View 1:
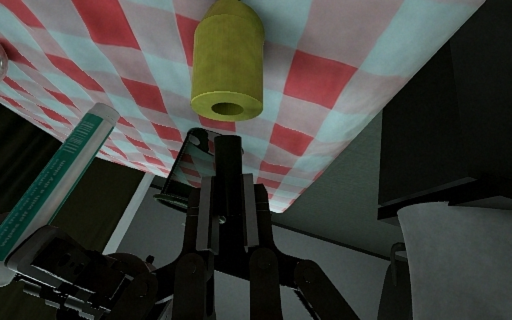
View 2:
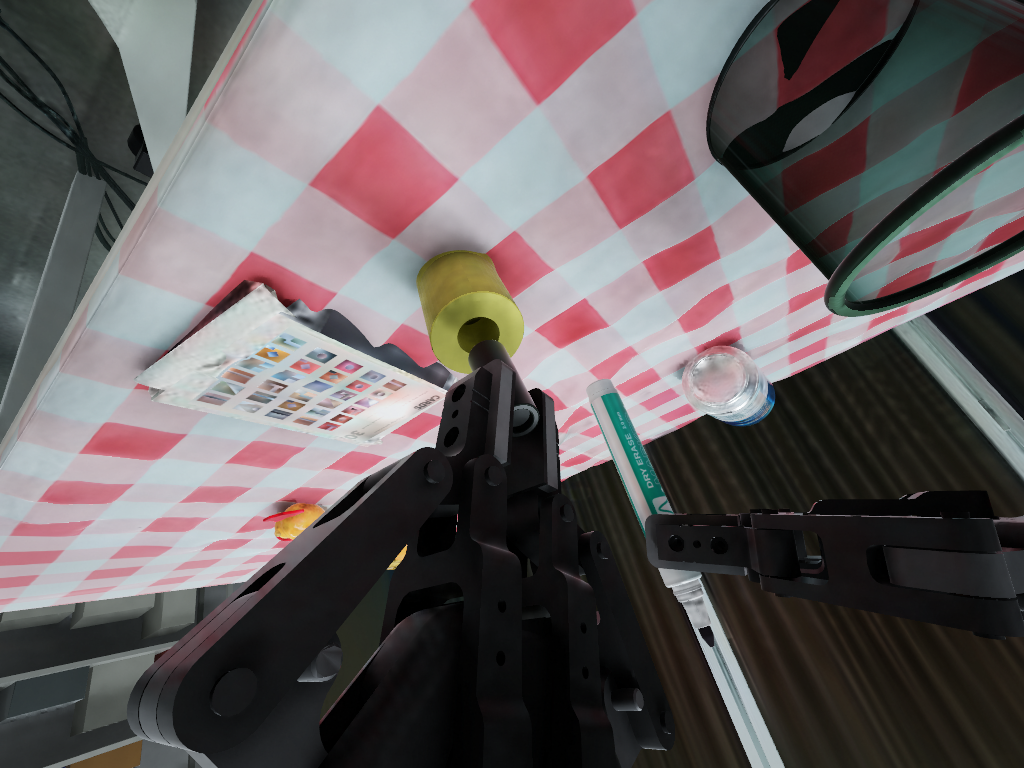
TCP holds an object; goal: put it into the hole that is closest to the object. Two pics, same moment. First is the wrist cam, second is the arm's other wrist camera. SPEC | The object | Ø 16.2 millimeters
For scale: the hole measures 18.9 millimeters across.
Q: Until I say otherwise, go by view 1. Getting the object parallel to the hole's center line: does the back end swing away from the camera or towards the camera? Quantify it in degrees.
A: towards, 3.9 degrees

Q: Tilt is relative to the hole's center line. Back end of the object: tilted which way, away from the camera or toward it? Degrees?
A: Away from the camera, 3.9°

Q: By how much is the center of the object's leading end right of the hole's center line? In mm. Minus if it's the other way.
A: 0.4

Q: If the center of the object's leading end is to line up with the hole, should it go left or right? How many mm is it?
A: left, 0.4 mm

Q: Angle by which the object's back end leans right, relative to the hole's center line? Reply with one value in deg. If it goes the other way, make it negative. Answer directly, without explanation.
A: 4.0

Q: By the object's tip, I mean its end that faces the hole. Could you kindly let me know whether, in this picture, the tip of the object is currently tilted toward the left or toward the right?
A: The tip is tilted toward the left.
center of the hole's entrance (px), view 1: (227, 109)
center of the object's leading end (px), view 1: (227, 137)
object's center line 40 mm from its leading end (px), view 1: (230, 207)
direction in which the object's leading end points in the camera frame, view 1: [-0.05, -0.99, 0.09]
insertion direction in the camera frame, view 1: [0.00, -0.99, 0.16]
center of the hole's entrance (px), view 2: (478, 336)
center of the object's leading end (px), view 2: (487, 357)
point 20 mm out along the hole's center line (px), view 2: (489, 362)
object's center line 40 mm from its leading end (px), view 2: (516, 415)
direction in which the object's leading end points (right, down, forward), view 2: [-0.29, -0.53, 0.80]
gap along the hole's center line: 17.2 mm
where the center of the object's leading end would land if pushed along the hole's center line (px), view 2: (478, 335)
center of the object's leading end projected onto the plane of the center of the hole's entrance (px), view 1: (228, 109)
